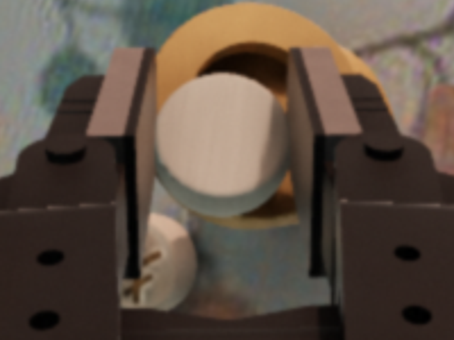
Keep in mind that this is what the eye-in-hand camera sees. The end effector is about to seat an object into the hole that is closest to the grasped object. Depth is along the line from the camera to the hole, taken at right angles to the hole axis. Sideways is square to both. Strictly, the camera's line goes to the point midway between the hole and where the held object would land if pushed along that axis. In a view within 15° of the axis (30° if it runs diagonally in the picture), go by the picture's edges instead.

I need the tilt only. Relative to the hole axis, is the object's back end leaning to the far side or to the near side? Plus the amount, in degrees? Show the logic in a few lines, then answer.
Leading end at [222, 155]
10 mm back along its center line: [222, 132]
If it were straight, that would be at [230, 141]
The difference has a component of 3.6 px to the far side
At about 5.74 px/mm, that's 3.6 / 5.74 = 0.6 mm
Its back end leans asin(0.6 / 10) = 3° that way, so its leading end points to the near side
=> 3° to the far side

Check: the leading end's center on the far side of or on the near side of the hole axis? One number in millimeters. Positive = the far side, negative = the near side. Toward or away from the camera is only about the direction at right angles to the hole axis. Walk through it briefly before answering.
Leading end at [222, 155], hole at [256, 105]
Gap along the axis ≈ 4.5 mm
Pushed straight in, it lands at [219, 160]
Its miss has a component of 66.6 px to the near side
Scale that way ≈ 5.18 px/mm
Offset = 66.6 / 5.18 = 12.9 mm
=> -12.9

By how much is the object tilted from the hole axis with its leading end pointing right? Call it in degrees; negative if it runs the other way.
11
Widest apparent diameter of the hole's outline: 136 px
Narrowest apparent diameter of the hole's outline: 128 px
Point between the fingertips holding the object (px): [222, 115]
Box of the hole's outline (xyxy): [188, 41, 322, 172]
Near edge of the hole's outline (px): [223, 162]
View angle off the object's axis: 22°
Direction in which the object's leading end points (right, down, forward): [-0.02, 0.54, 0.84]
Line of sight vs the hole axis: 19°
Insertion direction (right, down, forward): [-0.16, 0.40, 0.90]
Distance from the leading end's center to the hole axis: 12.9 mm
